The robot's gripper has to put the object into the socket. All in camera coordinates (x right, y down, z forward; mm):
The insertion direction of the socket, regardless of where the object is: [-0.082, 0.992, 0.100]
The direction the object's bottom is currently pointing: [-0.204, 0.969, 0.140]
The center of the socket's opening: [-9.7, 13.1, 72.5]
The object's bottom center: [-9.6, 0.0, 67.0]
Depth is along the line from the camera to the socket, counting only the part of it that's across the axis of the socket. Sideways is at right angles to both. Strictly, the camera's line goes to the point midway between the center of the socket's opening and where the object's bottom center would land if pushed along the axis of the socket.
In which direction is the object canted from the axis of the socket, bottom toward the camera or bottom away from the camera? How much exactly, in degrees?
3° away
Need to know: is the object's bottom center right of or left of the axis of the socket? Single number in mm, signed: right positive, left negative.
-2
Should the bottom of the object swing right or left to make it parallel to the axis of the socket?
right
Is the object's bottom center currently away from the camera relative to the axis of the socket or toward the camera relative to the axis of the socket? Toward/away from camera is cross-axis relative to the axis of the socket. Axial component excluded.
toward
